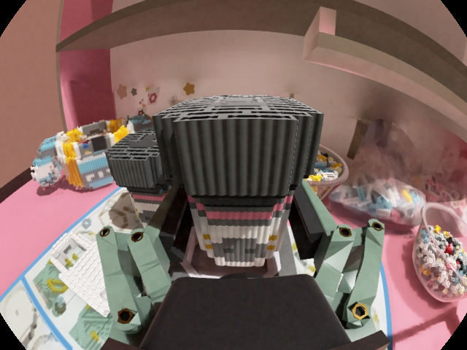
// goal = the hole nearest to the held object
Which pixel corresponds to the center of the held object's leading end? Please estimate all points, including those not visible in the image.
(240, 239)

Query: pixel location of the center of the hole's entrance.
(230, 249)

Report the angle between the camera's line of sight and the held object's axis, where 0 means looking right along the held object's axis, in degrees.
41°

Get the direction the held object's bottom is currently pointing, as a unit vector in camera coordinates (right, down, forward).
[0.03, 0.87, 0.49]

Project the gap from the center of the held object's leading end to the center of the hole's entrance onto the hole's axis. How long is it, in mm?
5.2 mm

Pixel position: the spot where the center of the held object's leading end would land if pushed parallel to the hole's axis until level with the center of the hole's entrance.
(240, 243)

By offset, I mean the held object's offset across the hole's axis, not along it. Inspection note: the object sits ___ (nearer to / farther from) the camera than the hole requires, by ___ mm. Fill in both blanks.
Farther from, 7.1 mm

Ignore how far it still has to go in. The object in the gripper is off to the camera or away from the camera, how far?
Away from the camera, 7.1 mm.

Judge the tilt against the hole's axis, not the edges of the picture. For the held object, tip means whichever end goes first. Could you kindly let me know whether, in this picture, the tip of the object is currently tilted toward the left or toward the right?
The tip is tilted toward the right.

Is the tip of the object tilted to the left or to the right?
The tip is tilted to the right.

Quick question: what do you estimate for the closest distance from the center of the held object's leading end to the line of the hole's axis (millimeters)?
9.7 mm
